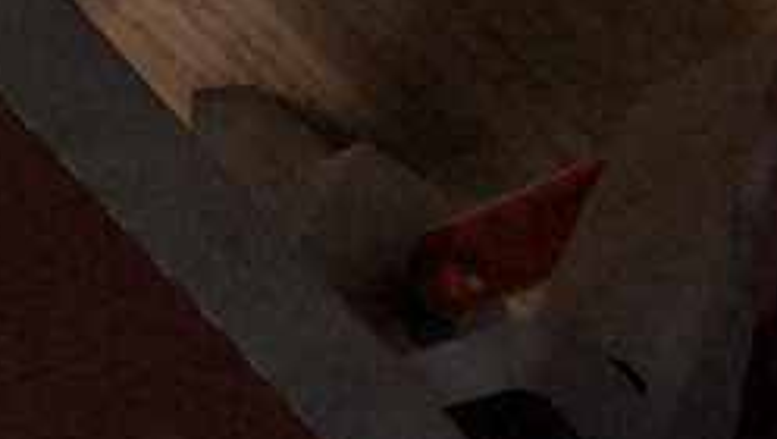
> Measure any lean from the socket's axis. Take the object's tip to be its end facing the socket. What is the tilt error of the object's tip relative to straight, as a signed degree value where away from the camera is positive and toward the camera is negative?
+8°
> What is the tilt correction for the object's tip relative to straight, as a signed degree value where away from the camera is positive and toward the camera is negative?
-8°
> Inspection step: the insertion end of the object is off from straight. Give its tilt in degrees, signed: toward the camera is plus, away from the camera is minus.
-8°
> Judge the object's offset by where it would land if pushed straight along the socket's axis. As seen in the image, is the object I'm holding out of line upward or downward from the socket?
upward
